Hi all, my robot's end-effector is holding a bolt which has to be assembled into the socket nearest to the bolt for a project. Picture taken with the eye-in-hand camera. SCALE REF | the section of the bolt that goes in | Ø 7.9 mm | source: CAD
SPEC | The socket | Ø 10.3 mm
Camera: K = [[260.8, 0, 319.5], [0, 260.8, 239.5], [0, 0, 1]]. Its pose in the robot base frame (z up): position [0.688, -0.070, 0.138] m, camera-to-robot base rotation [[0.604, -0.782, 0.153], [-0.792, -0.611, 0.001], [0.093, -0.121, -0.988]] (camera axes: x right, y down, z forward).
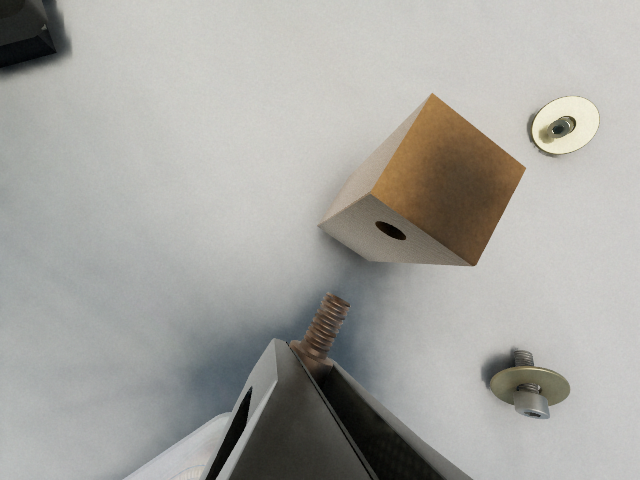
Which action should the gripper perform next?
Tilt the bolt's back end 5° left, pivoting on its leading end. Move the bolt 2.8 mm right and 3.4 mm away from the camera. Then guide it straight in.
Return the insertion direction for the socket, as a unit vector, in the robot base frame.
[1.00, 0.09, 0.00]
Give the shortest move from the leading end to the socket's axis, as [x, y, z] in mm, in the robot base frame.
[0.3, -3.4, -2.7]
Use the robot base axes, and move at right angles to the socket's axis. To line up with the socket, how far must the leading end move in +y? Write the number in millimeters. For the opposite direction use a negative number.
-3.4
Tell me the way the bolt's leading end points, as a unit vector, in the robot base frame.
[0.99, 0.16, -0.02]
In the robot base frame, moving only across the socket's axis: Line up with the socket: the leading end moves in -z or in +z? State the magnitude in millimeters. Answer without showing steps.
2.7 mm -z
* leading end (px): (339, 297)
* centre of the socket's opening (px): (390, 230)
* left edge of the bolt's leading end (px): (326, 291)
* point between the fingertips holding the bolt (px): (295, 365)
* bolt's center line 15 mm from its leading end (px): (314, 348)
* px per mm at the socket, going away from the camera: 1.0
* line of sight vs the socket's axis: 72°
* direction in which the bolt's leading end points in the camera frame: [0.46, -0.87, 0.17]
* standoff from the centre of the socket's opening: 25.4 mm
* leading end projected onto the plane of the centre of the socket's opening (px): (383, 223)
